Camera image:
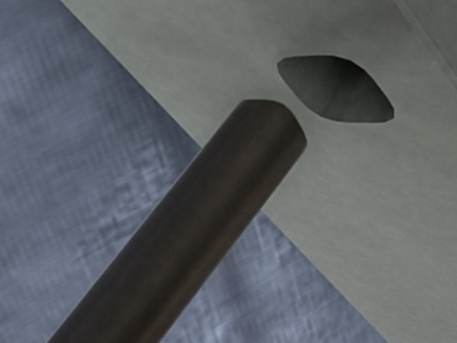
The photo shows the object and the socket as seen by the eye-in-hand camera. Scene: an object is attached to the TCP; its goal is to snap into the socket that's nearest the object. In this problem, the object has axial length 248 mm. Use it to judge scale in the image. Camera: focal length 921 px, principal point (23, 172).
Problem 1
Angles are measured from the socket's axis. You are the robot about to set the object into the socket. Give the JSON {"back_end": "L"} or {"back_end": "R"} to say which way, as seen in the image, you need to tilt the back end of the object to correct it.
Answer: {"back_end": "R"}
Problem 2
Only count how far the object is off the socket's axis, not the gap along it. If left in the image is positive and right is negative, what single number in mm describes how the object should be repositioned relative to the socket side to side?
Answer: -3.3 mm
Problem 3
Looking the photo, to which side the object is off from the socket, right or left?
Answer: Left
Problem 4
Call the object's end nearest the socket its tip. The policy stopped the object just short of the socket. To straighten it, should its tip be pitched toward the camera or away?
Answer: Its tip should be pitched toward the camera.
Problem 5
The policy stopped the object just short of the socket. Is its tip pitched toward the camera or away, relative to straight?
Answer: Its tip is pitched away from the camera.
